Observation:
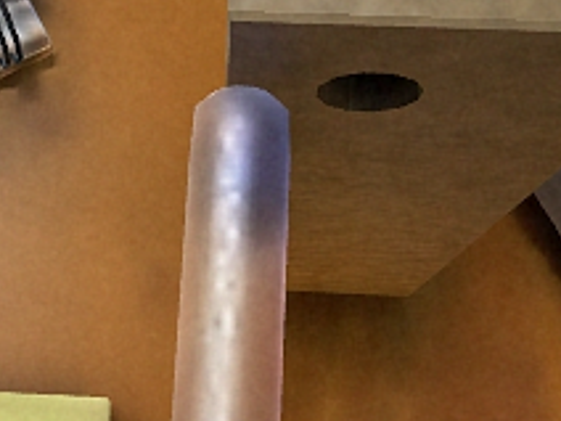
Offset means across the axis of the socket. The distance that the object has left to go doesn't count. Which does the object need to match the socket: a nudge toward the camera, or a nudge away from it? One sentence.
It needs a nudge away from the camera.
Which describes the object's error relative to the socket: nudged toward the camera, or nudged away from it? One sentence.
It's nudged toward the camera.
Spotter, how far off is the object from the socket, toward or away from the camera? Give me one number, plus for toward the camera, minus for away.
+3.0 mm
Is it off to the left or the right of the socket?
left
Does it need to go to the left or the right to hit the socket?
right
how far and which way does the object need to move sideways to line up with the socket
9.4 mm right
